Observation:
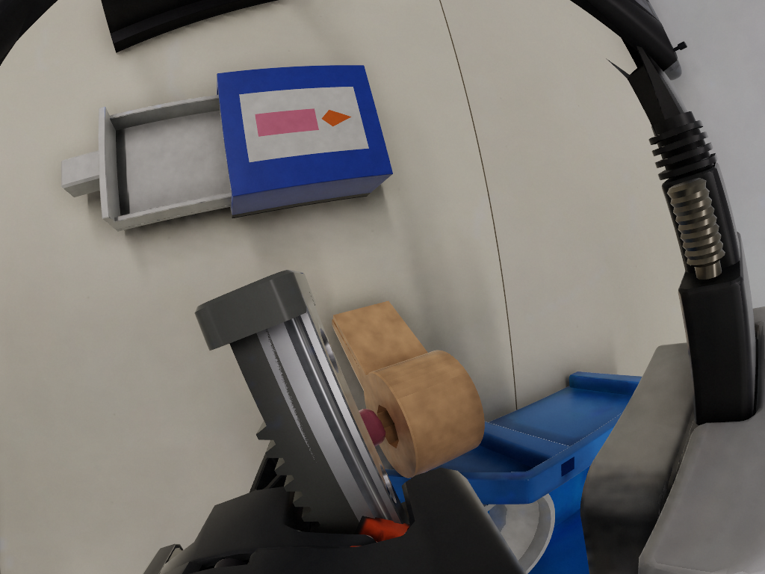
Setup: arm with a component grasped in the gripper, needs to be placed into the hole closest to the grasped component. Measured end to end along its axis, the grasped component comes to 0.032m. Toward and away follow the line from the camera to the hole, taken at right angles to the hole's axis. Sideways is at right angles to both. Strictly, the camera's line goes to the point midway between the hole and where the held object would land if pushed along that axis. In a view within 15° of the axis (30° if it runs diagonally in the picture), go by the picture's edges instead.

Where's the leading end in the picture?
(376, 423)

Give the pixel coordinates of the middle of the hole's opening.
(387, 426)

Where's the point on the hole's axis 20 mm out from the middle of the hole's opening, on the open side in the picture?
(334, 445)

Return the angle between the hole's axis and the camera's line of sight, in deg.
73°

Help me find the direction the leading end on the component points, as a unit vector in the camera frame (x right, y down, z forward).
[0.83, -0.35, 0.44]

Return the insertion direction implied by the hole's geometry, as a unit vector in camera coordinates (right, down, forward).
[0.90, -0.22, 0.39]

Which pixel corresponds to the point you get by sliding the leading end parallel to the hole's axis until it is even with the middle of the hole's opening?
(383, 420)

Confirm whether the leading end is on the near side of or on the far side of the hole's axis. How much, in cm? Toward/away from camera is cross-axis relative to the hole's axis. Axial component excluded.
far side, 0.17 cm

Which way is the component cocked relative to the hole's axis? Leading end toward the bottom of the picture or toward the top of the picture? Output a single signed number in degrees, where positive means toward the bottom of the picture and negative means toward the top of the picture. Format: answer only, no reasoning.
-9

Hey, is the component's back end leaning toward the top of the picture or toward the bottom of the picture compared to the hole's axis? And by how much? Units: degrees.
down, 9°

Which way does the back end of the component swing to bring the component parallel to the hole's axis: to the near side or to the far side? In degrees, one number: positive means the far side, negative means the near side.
0

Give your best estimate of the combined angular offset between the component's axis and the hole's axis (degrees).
9°
